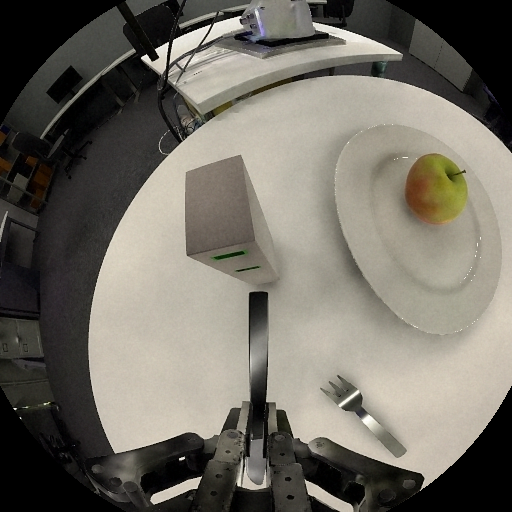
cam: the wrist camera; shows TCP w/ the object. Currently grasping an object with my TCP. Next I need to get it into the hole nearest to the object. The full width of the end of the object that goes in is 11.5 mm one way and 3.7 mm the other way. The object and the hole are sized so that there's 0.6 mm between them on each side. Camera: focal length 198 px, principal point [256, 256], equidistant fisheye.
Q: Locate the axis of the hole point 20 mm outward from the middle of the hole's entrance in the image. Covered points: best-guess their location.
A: [253, 303]
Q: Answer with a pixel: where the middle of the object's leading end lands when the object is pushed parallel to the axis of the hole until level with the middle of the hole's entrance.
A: [254, 268]
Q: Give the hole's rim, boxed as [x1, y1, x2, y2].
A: [236, 266, 259, 271]
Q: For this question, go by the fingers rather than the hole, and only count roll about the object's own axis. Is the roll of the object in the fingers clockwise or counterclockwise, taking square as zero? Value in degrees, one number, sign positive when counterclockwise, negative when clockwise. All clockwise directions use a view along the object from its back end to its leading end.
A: -13
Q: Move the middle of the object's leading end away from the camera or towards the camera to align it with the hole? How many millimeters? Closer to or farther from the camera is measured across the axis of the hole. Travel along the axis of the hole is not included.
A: Unclear from this view: somewhere between 8 mm towards and 4 mm away. A closer look or another angle would help.
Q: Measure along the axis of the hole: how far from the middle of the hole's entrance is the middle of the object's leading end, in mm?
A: 14 mm
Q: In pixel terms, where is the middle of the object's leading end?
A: [258, 291]
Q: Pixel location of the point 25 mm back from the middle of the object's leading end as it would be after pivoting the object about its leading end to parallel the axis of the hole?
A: [265, 334]
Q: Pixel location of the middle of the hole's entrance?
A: [247, 269]
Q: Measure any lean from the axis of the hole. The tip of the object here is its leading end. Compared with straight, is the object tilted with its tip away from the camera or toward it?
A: It's tilted with its tip toward the camera.
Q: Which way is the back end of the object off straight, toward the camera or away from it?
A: Away from the camera, by 12°.
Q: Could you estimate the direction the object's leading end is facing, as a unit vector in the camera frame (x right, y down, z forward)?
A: [0.01, -1.00, 0.06]
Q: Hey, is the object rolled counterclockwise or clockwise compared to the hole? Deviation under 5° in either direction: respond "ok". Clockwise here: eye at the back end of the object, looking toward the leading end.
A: clockwise
